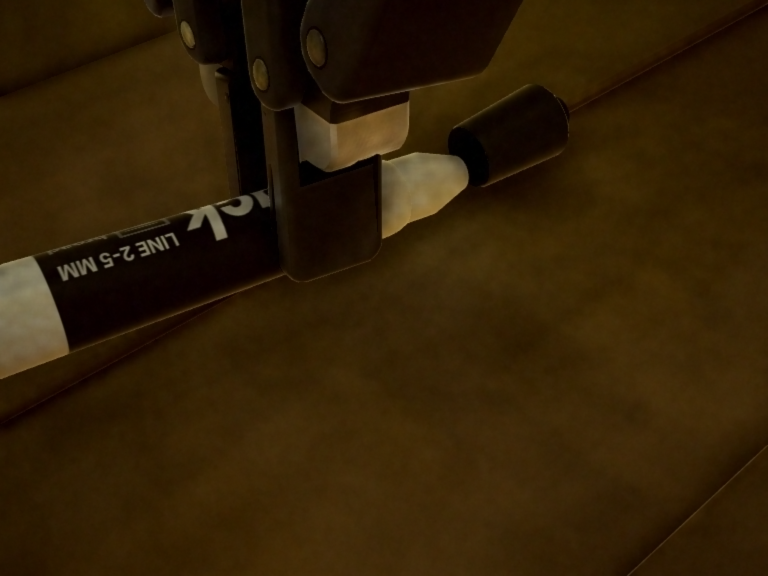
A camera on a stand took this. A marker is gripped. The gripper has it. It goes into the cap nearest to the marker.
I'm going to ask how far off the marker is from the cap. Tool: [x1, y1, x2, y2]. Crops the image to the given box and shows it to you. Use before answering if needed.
[360, 60, 530, 230]
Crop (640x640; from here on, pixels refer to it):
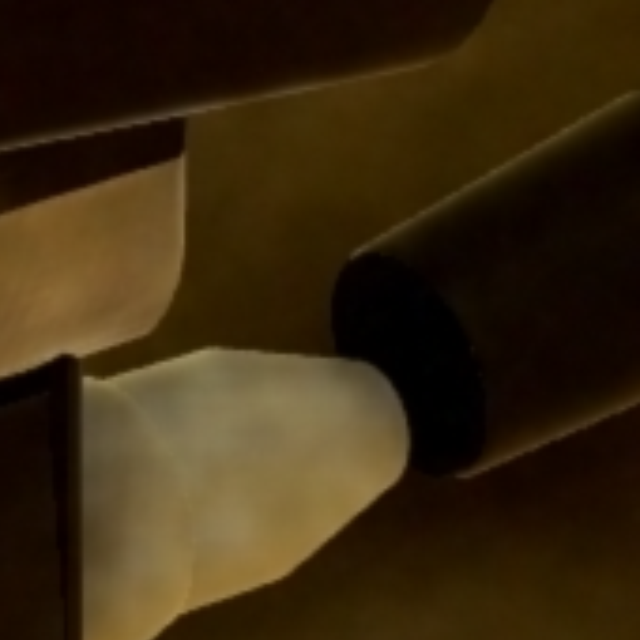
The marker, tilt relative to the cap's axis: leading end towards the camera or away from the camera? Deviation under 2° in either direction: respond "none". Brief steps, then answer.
If it were straight, the marker would be seen about 60° from end-on
It's seen about 54° from end-on
Its rear end leans 60 - 54 = 6° towards the camera, so its leading end points away from the camera
Answer: away
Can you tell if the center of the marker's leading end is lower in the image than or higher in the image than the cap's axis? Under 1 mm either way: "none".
lower
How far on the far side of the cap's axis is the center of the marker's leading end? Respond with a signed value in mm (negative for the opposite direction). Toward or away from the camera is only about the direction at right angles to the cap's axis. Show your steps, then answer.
Leading end at (366, 424), cap at (410, 365)
Gap along the axis ≈ 2.7 mm
Pushed straight in, it lands at (400, 407)
Its miss has a component of 27.0 px away from the camera
Scale that way ≈ 8.54 px/mm
Offset = 27.0 / 8.54 = 3.2 mm
Answer: 3.2
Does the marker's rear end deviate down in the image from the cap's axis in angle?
no
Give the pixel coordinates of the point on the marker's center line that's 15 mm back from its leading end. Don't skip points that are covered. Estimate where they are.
(170, 488)
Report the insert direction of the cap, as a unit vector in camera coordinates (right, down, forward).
[0.81, -0.45, 0.36]
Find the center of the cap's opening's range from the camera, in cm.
17.9 cm
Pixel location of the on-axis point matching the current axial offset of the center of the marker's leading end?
(375, 382)
